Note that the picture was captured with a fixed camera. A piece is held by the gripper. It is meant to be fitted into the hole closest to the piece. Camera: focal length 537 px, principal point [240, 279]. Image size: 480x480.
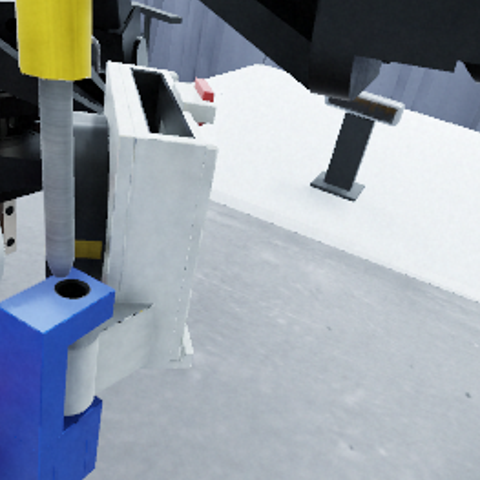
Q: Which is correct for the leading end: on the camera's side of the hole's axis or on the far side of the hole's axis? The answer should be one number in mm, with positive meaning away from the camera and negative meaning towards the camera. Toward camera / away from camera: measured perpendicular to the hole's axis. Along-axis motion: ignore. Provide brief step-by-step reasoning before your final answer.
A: Leading end at [60, 274], hole at [72, 288]
Gap along the axis ≈ 2.7 mm
Pushed straight in, it lands at [60, 282]
Its miss has a component of 5.5 px away from the camera
Scale that way ≈ 2.16 px/mm
Offset = 5.5 / 2.16 = 2.5 mm
=> 2.5
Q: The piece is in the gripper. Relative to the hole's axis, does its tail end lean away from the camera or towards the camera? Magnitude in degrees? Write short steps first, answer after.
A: If it were straight, the piece would be seen about 56° from end-on
It's seen about 58° from end-on
Its tail end leans 58 - 56 = 2° away from the camera, so its leading end points towards the camera
=> away, 2 degrees
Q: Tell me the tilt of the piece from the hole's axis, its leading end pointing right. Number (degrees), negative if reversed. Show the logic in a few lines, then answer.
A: Leading end at [60, 274]
50 mm back along its center line: [55, 77]
If it were straight, that would be at [68, 80]
The difference has a component of 13.1 px left
At about 4.97 px/mm, that's 13.1 / 4.97 = 2.6 mm
Its tail end leans asin(2.6 / 50) = 3° that way, so its leading end points right
=> 3
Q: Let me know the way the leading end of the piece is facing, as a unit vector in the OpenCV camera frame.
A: [-0.15, 0.84, 0.52]
